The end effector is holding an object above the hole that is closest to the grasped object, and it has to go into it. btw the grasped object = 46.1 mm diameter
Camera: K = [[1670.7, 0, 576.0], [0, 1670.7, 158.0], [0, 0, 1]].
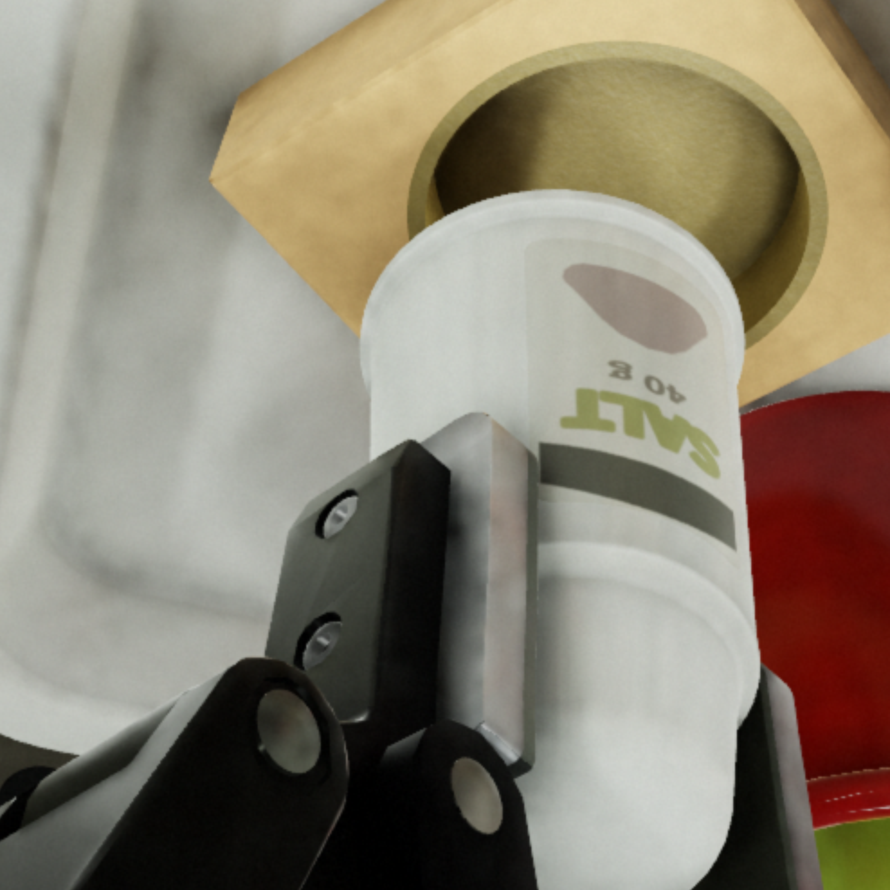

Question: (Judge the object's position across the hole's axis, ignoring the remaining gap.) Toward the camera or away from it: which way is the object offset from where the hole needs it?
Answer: Away
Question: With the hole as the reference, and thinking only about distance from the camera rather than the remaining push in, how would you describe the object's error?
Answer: Further from the camera than the target
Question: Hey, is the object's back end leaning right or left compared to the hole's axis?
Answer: Right
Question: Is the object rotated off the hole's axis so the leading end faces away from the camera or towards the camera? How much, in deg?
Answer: 0 deg
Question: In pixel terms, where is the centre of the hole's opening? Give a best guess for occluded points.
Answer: (617, 225)
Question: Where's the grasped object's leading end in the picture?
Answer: (552, 343)
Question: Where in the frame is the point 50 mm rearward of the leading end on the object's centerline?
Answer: (563, 677)
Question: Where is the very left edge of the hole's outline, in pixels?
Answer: (425, 223)
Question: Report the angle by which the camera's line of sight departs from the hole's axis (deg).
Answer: 35 deg
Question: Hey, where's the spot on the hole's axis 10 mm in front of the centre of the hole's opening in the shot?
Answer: (618, 271)
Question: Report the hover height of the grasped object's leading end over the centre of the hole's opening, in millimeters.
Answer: 21.4 mm
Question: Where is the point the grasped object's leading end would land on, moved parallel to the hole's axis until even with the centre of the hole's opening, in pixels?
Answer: (556, 241)
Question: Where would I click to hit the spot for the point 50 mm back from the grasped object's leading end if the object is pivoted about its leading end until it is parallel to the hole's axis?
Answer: (540, 674)
